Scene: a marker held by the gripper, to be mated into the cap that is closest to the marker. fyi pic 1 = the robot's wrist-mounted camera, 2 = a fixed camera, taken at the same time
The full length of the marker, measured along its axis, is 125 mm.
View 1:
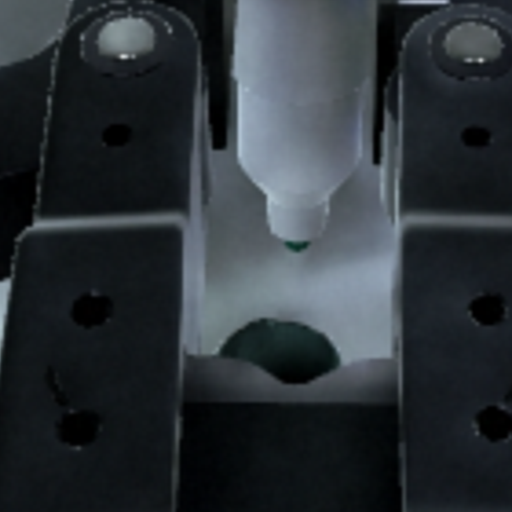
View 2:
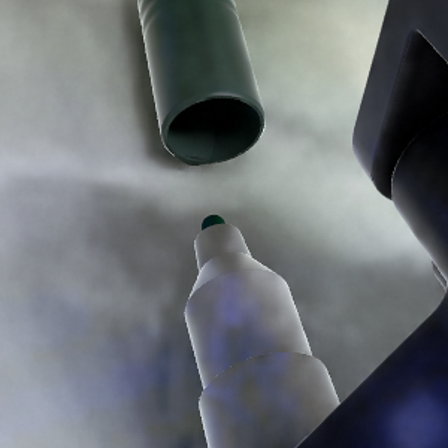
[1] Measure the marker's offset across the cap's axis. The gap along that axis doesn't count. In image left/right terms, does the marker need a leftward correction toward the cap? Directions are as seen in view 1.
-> Yes
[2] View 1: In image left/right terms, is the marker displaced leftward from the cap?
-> No
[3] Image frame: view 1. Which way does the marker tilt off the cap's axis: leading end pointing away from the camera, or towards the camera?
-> away
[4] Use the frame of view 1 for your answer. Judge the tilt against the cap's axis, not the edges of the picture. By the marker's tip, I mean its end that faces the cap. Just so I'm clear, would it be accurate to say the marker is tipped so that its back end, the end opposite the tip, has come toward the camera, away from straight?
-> Yes
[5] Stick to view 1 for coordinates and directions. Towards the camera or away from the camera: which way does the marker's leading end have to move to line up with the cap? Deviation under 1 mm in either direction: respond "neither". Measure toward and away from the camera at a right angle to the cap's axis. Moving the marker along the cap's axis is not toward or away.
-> towards
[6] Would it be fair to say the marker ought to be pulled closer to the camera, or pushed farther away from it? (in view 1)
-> pulled
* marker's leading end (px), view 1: (297, 247)
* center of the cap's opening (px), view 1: (277, 362)
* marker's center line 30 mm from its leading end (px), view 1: (301, 59)
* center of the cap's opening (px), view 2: (214, 131)
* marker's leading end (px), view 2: (211, 218)
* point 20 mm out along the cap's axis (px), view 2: (236, 231)
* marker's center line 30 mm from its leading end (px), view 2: (262, 388)
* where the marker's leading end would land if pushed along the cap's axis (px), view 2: (194, 134)
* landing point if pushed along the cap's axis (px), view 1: (295, 350)
